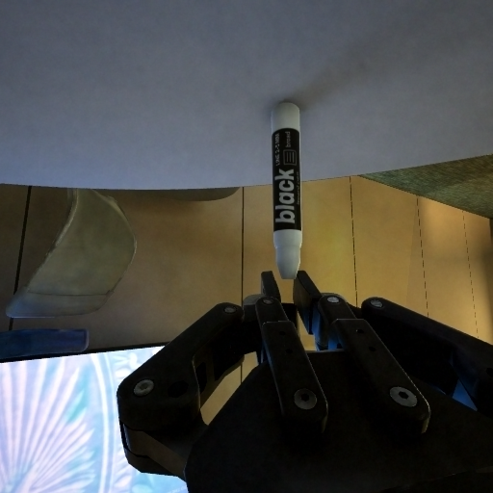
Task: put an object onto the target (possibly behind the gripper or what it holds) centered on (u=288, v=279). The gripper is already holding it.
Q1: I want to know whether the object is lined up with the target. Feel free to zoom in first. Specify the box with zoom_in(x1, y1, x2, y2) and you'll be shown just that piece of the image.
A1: zoom_in(230, 230, 330, 330)
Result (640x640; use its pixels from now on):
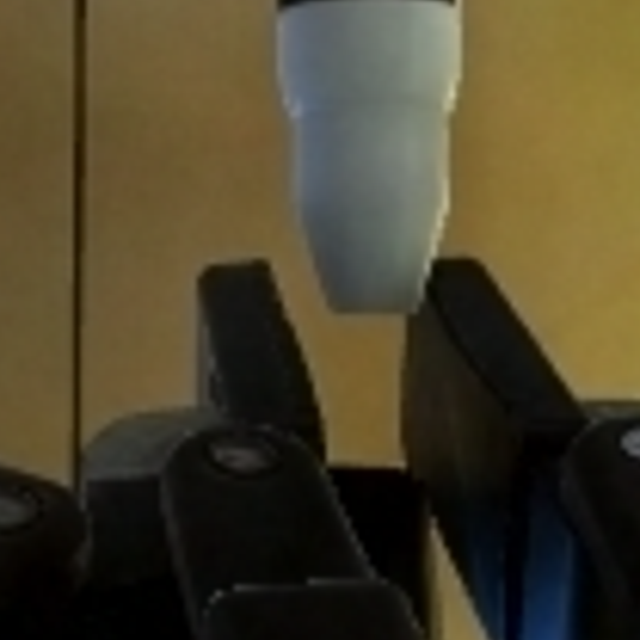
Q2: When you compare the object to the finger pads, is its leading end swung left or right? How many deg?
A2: Unclear from this view: probably between 33 degrees left and 21 degrees right. A closer look or another angle would help.
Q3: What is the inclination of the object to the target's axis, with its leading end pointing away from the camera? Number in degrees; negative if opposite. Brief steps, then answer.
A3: If it were straight, the object would be seen about 94° from end-on
It's seen about 98° from end-on
Its back end leans 98 - 94 = 4° away from the camera, so its leading end points toward the camera
So: -4
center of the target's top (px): [373, 314]
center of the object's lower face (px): [345, 475]
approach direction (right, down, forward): [0.00, -0.99, 0.15]
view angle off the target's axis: 88 degrees
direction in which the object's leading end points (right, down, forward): [-0.01, -1.00, 0.07]
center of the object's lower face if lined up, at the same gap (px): [376, 479]
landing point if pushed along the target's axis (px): [342, 315]
